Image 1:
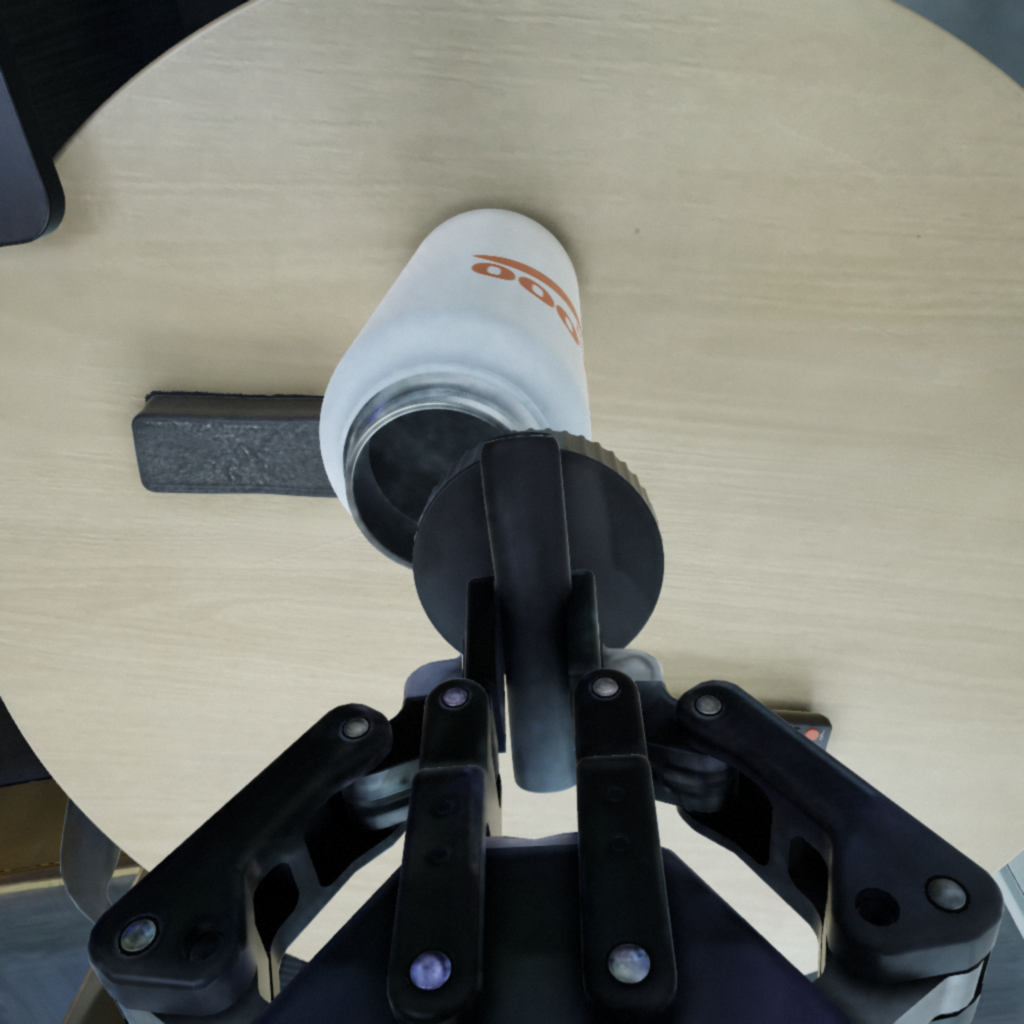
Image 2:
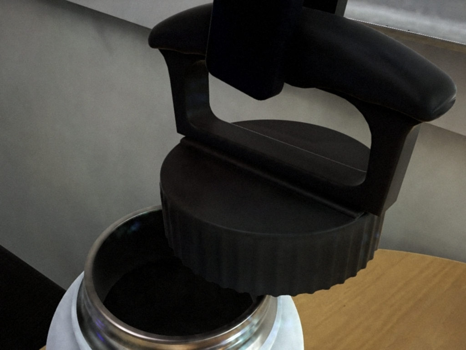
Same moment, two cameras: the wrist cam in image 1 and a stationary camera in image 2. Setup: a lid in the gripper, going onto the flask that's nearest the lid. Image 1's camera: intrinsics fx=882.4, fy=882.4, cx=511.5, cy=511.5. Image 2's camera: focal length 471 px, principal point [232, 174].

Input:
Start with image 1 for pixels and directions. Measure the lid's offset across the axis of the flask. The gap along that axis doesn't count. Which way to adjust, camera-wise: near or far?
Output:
Near.
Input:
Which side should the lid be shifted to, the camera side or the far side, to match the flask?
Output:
The camera side, 6.6 mm.
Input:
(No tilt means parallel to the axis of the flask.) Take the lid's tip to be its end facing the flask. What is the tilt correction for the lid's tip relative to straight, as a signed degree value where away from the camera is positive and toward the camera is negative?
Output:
-8°
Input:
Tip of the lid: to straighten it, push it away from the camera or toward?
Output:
Toward
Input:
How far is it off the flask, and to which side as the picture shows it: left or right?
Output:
30.0 mm to the right
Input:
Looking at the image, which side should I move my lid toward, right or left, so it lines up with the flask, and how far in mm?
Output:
Left, 30.0 mm
